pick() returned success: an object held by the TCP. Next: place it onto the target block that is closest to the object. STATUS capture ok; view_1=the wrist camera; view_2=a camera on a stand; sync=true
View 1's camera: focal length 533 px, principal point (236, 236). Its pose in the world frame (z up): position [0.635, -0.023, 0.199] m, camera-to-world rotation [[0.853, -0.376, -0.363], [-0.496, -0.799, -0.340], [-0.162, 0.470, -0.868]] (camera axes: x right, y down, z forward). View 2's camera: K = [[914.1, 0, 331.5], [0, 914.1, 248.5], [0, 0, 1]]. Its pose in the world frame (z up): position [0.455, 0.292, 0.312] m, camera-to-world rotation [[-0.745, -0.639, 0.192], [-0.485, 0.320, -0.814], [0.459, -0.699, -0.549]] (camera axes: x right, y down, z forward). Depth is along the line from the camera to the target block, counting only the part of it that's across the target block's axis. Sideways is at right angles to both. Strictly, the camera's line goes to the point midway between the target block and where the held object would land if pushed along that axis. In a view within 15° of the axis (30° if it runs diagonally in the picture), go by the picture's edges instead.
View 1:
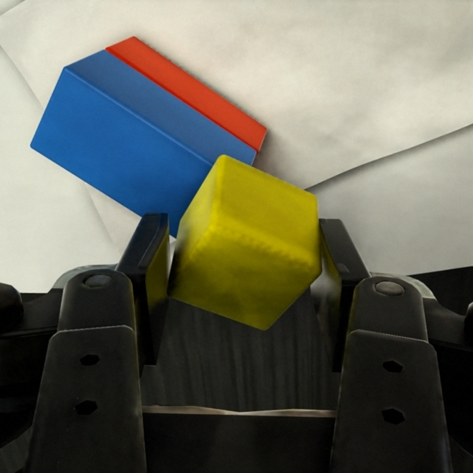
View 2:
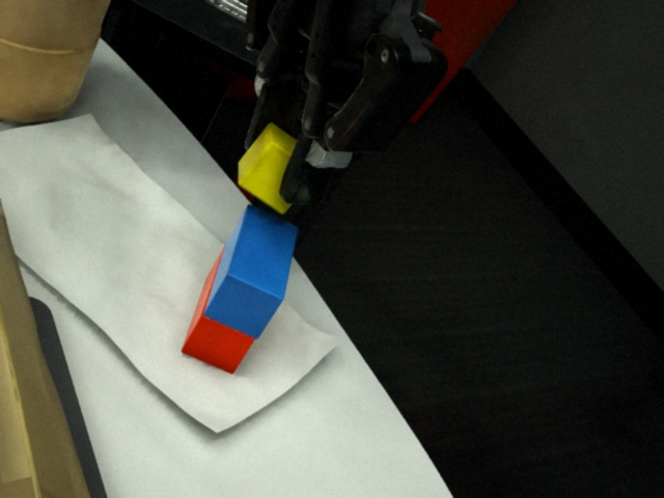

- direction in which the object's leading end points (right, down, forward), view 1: [0.06, -0.70, 0.71]
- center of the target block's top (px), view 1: (134, 165)
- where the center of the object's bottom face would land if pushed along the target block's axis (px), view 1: (250, 196)
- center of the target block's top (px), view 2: (265, 248)
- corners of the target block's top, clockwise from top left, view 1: (62, 64), (245, 184), (196, 253), (27, 147)
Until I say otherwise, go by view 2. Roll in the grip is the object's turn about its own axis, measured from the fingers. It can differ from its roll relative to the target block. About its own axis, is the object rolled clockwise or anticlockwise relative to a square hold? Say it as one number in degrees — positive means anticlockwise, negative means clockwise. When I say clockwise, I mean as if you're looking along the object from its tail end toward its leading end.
-26.4
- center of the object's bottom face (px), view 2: (259, 189)
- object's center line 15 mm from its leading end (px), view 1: (244, 247)
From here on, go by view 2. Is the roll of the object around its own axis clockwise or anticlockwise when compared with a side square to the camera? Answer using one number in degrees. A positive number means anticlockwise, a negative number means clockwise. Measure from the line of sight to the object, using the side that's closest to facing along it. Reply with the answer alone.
14.8
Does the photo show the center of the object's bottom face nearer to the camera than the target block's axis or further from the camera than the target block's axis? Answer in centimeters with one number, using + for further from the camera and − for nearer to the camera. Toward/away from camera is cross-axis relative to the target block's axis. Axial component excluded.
3.04
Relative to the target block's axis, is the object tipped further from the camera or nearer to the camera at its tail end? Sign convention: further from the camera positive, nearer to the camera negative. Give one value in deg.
14.9
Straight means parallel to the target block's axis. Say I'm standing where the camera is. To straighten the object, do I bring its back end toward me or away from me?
Toward
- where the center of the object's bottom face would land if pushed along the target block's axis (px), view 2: (253, 200)
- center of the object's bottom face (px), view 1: (246, 207)
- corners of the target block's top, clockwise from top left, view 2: (248, 202), (299, 226), (284, 299), (227, 273)
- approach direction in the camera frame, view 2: [-0.46, 0.70, 0.55]
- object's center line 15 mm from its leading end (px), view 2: (277, 166)
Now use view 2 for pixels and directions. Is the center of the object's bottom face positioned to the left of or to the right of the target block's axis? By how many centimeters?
1.69 cm left
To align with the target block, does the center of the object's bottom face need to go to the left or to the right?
right
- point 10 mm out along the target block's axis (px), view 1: (122, 178)
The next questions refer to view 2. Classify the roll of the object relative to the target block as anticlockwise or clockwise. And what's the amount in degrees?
3.5° anticlockwise
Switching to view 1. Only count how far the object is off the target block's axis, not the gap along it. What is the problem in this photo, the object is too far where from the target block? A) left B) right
B
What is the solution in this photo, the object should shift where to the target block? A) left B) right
A
